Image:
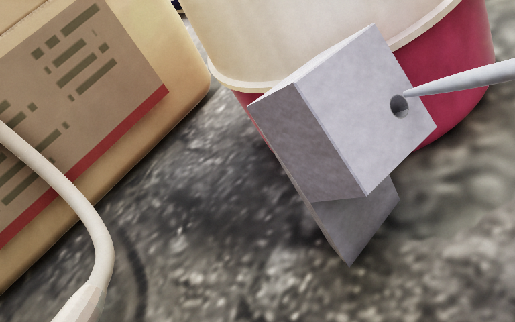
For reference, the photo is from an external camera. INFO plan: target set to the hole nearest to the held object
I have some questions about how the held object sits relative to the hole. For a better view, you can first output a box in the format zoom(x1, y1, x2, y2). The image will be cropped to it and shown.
zoom(370, 20, 490, 140)
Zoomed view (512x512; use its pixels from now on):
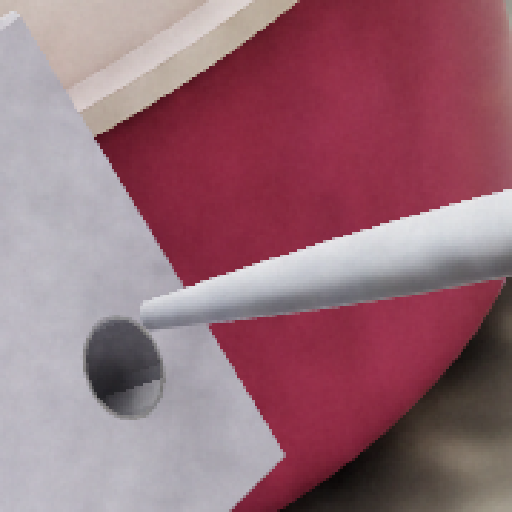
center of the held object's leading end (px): [150, 315]
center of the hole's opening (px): [124, 367]
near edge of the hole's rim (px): [88, 379]
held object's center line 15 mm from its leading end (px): [312, 278]
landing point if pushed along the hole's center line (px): [124, 324]
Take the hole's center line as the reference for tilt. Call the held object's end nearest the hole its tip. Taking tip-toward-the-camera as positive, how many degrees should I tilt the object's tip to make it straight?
-5.0 degrees
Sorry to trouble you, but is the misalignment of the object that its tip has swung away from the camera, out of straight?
No
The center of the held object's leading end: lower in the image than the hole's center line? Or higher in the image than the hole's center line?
higher
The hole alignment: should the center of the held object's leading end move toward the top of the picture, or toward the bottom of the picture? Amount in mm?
3 mm down
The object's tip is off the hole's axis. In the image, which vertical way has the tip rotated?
Up
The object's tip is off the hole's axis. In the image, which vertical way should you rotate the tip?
Down
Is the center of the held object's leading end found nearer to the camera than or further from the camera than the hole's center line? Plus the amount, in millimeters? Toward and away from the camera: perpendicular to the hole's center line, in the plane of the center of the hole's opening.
2 mm further
